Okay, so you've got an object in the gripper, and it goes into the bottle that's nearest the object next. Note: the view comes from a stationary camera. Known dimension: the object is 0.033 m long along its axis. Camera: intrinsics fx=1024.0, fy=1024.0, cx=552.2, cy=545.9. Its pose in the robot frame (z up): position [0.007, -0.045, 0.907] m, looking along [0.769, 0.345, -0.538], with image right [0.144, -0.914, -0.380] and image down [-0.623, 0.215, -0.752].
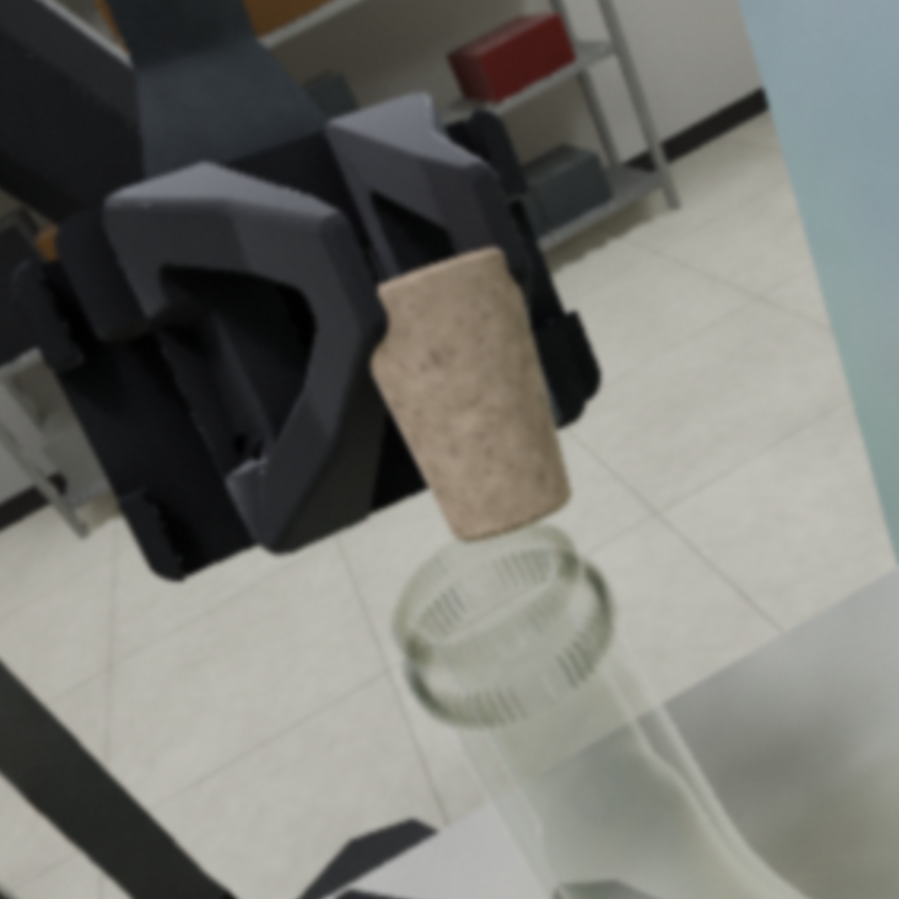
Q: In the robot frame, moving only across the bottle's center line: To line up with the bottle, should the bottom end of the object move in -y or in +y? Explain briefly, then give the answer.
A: Move right ≈ -8.3 mm, along [0.46, -0.89, 0.00]
Move away from the camera ≈ 1.8 mm, along [0.89, 0.46, 0.00]
y: -8.3 × -0.89 + 1.8 × 0.46 = 8.2 mm
=> +y
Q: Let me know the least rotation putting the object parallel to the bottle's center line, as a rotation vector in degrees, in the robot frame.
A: [2, -22, 0]
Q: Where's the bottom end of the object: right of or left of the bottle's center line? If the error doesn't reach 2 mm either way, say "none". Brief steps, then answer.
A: Lower end at (514, 520), bottle at (477, 579)
Gap along the axis ≈ 6.5 mm
Pushed straight in, it lands at (534, 556)
Its miss has a component of 60.4 px right
Scale that way ≈ 7.3 px/mm
Offset = 60.4 / 7.3 = 8.3 mm
=> right
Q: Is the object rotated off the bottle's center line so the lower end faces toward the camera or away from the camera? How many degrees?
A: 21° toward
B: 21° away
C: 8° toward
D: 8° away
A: A
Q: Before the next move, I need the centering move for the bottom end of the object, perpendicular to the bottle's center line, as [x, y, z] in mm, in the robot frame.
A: [-2.3, 8.2, 0.0]
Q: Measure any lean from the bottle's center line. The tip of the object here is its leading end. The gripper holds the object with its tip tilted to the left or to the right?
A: The tip is tilted to the left.
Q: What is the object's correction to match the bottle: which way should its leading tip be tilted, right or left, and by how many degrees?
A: Right, 8 degrees
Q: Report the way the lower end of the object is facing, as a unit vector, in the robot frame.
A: [-0.38, -0.04, -0.93]
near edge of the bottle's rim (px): (497, 621)
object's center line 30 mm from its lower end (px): (434, 302)
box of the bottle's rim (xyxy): [405, 528, 551, 637]
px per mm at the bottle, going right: 7.3
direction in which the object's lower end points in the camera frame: [0.34, 0.92, 0.19]
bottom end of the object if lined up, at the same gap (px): (457, 544)
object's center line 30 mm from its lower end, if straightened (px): (412, 324)
